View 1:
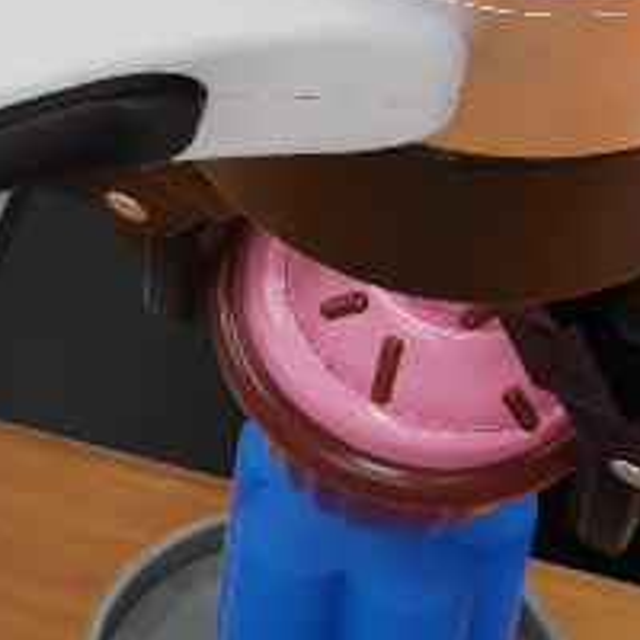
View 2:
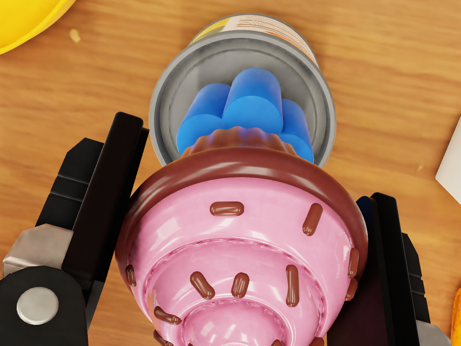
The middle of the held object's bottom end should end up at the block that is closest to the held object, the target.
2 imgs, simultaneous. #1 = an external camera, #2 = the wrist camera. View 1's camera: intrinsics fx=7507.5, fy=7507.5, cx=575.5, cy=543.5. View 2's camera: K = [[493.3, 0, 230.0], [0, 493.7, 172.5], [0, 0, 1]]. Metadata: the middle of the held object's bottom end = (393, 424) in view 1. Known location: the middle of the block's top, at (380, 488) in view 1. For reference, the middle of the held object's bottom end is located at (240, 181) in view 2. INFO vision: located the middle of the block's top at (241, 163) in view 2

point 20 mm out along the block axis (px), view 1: (397, 378)
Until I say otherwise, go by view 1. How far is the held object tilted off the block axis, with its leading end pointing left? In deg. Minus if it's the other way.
4
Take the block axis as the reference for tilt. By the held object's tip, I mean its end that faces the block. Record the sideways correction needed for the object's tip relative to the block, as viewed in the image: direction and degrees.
Right, 4°
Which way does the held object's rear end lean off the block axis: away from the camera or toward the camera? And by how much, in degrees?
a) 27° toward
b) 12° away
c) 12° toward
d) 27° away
c
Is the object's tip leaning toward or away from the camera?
It's leaning away from the camera.
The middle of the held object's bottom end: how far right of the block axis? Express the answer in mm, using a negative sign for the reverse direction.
0
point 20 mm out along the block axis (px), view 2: (236, 196)
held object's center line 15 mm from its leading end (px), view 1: (412, 361)
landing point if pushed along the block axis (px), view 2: (242, 163)
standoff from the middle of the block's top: 12 mm
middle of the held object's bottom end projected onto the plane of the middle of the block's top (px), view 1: (382, 488)
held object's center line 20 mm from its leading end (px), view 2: (240, 236)
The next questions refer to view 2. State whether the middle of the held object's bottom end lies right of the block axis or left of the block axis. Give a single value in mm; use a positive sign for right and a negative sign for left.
0
